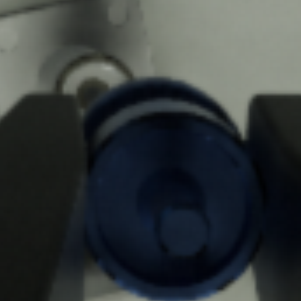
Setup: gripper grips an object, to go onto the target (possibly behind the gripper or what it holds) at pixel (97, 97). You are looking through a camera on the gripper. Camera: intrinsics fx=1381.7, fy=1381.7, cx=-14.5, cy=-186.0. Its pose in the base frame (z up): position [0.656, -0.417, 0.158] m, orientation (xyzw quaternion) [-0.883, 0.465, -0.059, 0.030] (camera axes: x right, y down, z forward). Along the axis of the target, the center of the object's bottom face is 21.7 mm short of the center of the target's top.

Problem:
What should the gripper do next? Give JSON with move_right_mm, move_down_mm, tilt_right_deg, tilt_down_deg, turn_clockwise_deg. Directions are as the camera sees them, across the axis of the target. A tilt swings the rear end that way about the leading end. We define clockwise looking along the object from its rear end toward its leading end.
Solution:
{"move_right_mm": -1.3, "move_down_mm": -3.5, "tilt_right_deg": 6, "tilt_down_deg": -3, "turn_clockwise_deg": 0}
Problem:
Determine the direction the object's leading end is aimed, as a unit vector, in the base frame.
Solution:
[0.10, -0.07, -0.99]
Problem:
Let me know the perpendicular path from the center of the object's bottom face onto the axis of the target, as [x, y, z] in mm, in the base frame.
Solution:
[2.1, 3.0, 0.0]
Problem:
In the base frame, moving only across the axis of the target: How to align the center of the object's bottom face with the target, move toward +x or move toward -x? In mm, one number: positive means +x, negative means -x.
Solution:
+2
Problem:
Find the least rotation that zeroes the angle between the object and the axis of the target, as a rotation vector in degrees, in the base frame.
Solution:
[4, 6, 0]
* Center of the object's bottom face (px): (155, 166)
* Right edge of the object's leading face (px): (245, 167)
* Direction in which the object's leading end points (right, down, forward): [0.04, 0.06, 1.00]
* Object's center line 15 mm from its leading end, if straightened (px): (196, 197)
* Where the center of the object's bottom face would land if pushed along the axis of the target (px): (110, 134)
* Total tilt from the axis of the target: 7.0°
